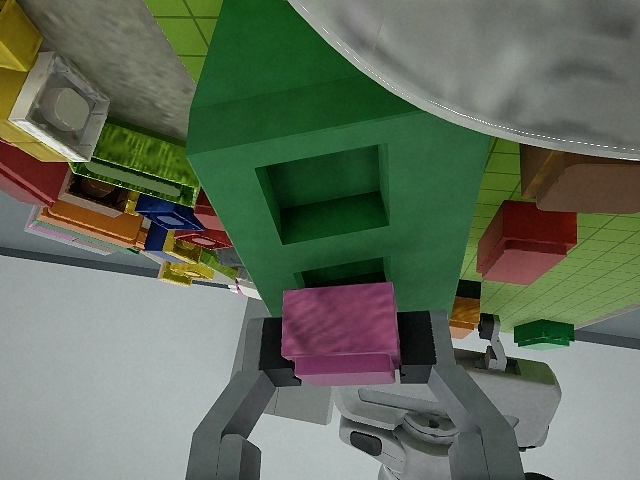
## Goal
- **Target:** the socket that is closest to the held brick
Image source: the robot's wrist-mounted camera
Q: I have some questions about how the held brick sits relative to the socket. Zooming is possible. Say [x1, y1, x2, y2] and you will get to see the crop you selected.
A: [210, 150, 450, 390]
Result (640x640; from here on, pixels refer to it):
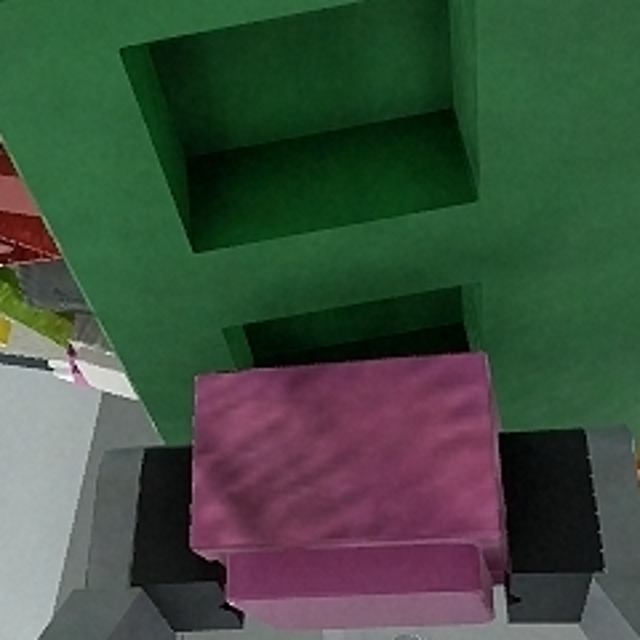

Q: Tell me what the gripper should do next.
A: Tilt the held brick's tail end 7.8° right and 10.5° closer to the camera, pivoting on its leading end. Turn it 5.0° clockwise, as seen from its tail end. Shift the held brick 1.0 mm right and 12.5 mm farther from the camera. Then slide it straight in.

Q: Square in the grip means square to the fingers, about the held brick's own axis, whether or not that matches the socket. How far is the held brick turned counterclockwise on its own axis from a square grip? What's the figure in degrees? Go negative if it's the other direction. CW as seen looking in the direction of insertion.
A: 5.2

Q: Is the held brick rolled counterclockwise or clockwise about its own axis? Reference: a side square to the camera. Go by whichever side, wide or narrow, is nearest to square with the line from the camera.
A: counterclockwise

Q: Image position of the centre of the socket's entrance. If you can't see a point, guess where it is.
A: x=362, y=369

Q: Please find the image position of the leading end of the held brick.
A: x=360, y=404

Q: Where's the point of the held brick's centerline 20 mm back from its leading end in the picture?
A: x=366, y=577

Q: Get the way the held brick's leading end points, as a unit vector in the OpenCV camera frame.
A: [-0.01, -0.90, 0.43]

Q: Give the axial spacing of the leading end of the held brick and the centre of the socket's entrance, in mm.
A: 11.8 mm

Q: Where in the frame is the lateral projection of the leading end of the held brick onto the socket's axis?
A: x=377, y=449

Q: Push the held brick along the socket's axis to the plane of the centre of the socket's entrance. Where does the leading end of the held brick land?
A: x=346, y=322
